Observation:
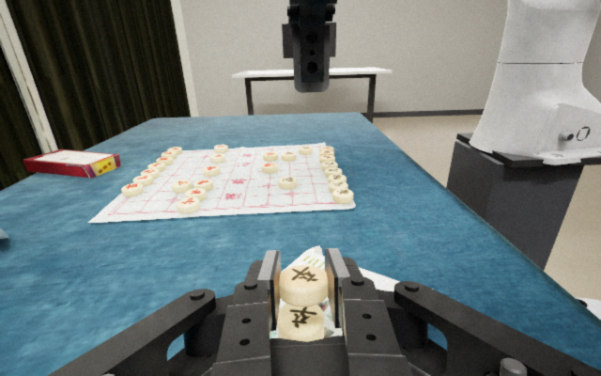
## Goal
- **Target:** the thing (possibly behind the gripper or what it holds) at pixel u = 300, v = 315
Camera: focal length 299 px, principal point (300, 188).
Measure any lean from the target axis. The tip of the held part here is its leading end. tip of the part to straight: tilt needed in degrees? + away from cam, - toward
+11°

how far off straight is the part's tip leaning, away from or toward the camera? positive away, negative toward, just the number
-11°

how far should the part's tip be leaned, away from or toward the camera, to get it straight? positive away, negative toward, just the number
+11°

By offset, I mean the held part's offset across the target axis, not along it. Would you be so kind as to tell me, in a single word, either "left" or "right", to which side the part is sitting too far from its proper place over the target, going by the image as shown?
right

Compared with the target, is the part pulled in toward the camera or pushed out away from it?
Pulled in

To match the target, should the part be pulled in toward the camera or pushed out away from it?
Pushed out

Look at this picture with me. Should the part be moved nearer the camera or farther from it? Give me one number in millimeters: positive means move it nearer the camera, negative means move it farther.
-2 mm
